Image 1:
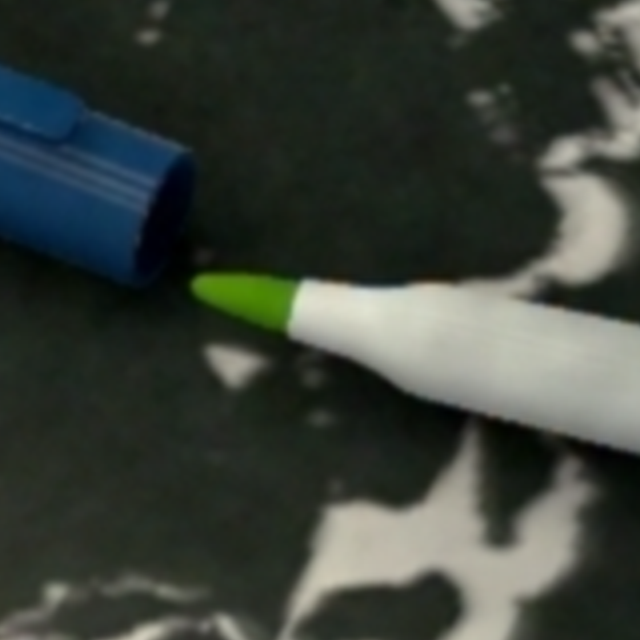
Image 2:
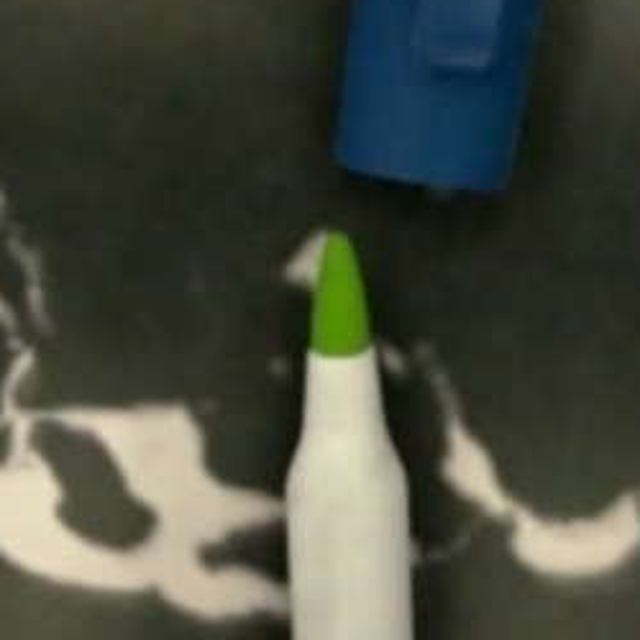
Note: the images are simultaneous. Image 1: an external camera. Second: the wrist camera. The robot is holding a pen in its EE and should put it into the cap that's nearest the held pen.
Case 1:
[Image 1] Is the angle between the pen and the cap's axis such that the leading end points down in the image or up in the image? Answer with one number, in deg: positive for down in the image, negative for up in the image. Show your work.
Leading end at (192, 283)
20 mm back along its center line: (470, 348)
If it were straight, that would be at (454, 386)
The difference has a component of 40.9 px up in the image
At about 14.48 px/mm, that's 40.9 / 14.48 = 2.8 mm
Its back end leans asin(2.8 / 20) = 8° that way, so its leading end points down in the image
Answer: 8

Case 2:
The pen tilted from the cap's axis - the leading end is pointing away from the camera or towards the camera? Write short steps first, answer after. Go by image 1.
If it were straight, the pen would be seen about 74° from end-on
It's seen about 80° from end-on
Its back end leans 80 - 74 = 6° away from the camera, so its leading end points towards the camera
Answer: towards

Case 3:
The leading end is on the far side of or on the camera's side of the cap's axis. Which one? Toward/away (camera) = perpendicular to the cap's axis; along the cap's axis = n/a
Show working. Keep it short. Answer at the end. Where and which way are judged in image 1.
Image 1: leading end at (192, 283), cap at (165, 219)
Image 2: leading end at (336, 233), cap at (420, 171)
Let g be the gap along the axis, d the offset away from image 1's camera, and s the offset downward in image 1
s ≈ 3.6 mm
In image 1 it looks 3.5 mm out along the axis: 0.96 g + 0.29 d = 3.5
In image 2 it looks -4.6 mm across the axis (right is positive): 0.45 d - 0.89 s = -4.6
Solving: g = 4.6 mm, d = -3.1 mm
Answer: camera's side

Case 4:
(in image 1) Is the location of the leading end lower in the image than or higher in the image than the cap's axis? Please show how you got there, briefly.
Leading end at (192, 283), cap at (165, 219)
Gap along the axis ≈ 4.5 mm
Pushed straight in, it lands at (136, 261)
Its miss has a component of 49.9 px down in the image
Scale that way ≈ 13.76 px/mm
Offset = 49.9 / 13.76 = 3.6 mm
Answer: lower

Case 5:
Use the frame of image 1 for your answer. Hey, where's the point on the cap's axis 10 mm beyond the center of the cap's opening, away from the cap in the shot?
(290, 267)

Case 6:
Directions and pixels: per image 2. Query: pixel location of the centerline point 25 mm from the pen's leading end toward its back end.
(351, 591)

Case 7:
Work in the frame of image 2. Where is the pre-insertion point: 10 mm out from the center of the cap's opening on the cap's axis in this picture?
(397, 323)

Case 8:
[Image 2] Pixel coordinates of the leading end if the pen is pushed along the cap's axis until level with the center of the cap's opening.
(346, 163)
